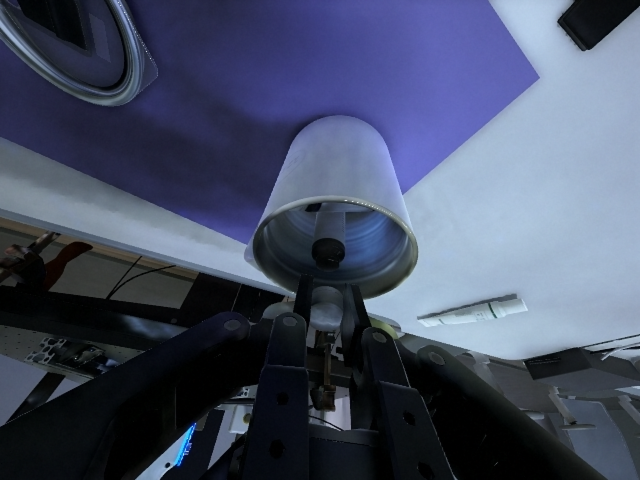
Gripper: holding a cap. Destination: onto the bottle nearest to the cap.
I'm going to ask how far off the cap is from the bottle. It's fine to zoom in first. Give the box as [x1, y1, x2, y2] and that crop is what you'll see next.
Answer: [270, 230, 390, 350]
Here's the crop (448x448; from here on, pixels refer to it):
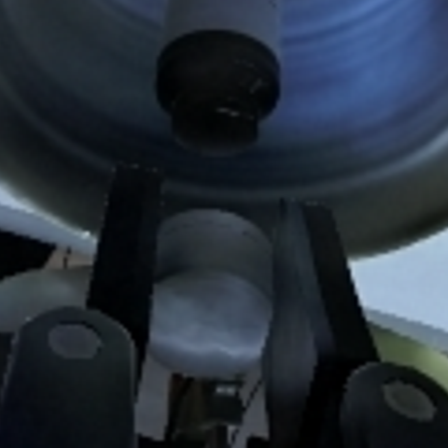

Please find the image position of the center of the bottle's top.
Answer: [214, 131]

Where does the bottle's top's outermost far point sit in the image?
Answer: [212, 156]

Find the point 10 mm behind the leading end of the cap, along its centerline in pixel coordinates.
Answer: [205, 310]

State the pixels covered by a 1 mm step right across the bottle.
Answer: 5.5

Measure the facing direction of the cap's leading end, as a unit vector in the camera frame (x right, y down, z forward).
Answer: [0.04, -0.43, 0.90]

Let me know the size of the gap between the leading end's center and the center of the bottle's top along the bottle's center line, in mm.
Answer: 27.0 mm

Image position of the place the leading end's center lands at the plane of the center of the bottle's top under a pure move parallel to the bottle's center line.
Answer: [216, 125]

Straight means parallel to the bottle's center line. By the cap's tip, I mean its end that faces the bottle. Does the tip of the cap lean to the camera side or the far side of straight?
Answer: It leans to the far side, by 21.0°.

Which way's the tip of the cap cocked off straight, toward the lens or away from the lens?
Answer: Away
